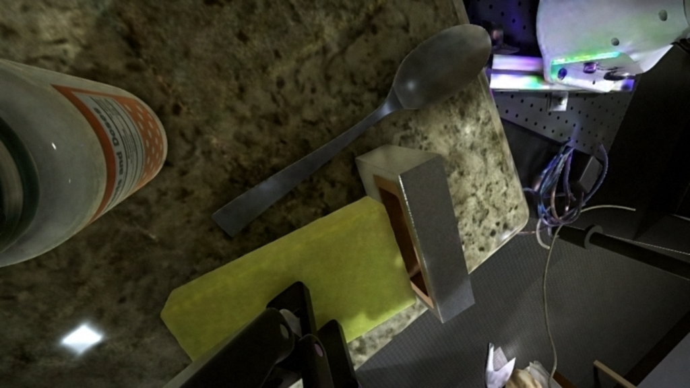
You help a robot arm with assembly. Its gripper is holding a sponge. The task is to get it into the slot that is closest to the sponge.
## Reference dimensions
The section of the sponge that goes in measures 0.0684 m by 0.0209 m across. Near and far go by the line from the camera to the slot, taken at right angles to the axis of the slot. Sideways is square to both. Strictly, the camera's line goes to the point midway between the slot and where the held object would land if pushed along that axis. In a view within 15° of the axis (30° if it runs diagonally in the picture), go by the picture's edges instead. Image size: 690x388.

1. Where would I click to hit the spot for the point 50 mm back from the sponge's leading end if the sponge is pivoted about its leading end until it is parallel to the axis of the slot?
(318, 290)
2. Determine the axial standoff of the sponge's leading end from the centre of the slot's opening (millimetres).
5.5 mm
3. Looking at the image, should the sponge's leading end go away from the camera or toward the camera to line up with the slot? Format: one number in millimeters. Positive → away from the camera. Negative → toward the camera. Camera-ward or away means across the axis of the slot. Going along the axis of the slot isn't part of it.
-3.9
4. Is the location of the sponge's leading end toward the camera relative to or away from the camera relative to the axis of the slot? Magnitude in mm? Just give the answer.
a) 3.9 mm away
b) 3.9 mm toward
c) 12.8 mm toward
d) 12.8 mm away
a
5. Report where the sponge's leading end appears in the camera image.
(394, 248)
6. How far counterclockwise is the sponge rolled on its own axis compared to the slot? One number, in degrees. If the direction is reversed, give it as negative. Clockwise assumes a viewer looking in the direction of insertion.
3
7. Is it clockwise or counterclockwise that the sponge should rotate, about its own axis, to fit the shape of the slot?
clockwise
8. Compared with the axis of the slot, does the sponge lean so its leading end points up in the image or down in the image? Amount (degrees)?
0 degrees
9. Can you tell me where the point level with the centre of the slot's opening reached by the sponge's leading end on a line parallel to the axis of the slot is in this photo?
(402, 244)
